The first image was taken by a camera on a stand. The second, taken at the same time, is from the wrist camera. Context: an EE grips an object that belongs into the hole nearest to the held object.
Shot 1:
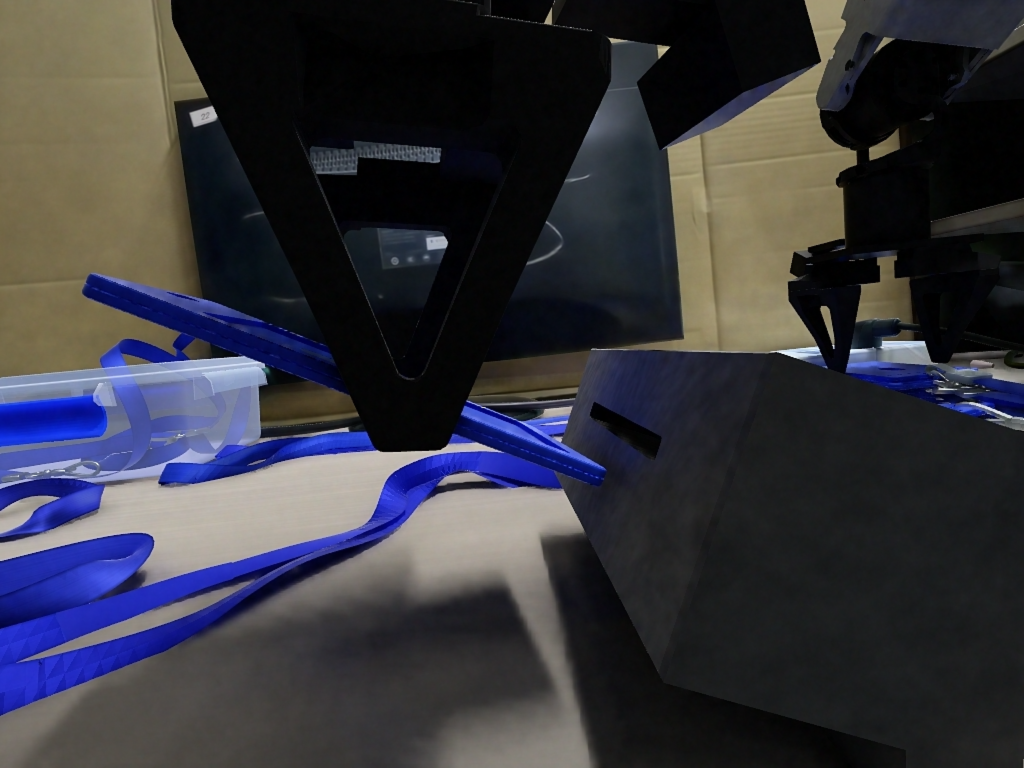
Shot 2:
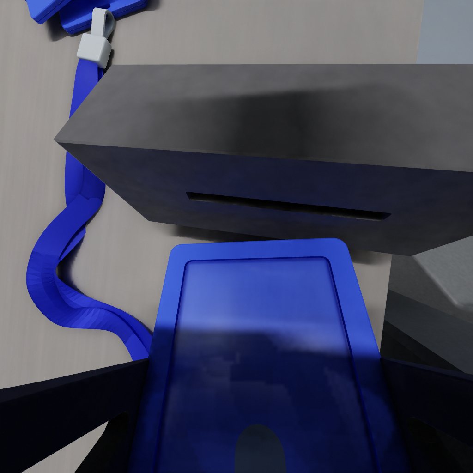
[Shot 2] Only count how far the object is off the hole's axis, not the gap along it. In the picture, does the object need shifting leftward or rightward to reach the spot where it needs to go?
It needs shifting rightward.
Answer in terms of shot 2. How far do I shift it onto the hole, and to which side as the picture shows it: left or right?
8.0 mm to the right
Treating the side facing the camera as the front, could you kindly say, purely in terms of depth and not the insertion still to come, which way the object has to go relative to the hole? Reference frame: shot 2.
Toward the front
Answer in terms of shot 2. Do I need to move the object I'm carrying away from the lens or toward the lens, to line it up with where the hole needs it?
I need to move it toward the lens.
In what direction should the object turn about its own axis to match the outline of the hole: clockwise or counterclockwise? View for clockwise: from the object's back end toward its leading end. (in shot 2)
clockwise
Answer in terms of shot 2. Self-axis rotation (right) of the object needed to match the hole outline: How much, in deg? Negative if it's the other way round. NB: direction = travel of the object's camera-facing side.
3
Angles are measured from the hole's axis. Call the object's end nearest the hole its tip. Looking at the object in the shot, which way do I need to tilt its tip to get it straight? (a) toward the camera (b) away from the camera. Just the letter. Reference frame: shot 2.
a
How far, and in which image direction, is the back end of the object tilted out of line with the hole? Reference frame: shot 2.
10° to the right
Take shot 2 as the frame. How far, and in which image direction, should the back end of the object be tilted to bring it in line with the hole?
10° to the left
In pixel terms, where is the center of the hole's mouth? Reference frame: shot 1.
[616, 424]
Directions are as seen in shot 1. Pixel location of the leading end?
[561, 451]
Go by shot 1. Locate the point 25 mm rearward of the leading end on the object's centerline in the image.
[483, 421]
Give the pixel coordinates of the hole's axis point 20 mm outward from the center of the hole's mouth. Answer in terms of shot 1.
[547, 403]
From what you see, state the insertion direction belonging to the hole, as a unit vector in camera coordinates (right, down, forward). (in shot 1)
[0.95, 0.30, 0.06]
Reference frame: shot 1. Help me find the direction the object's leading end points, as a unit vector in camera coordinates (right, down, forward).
[0.90, 0.37, 0.23]
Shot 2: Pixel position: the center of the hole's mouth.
[279, 205]
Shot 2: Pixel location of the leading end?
[253, 242]
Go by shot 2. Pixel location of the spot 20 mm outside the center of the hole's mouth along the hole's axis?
[273, 259]
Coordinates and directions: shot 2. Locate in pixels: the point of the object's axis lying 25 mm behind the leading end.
[255, 308]
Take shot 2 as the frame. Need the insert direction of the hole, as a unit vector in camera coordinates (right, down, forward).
[0.18, -0.91, 0.36]
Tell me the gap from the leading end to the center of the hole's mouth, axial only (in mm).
10.6
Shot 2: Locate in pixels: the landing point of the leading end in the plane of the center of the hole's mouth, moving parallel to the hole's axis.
[256, 219]
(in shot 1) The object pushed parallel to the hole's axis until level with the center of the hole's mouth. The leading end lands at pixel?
[596, 461]
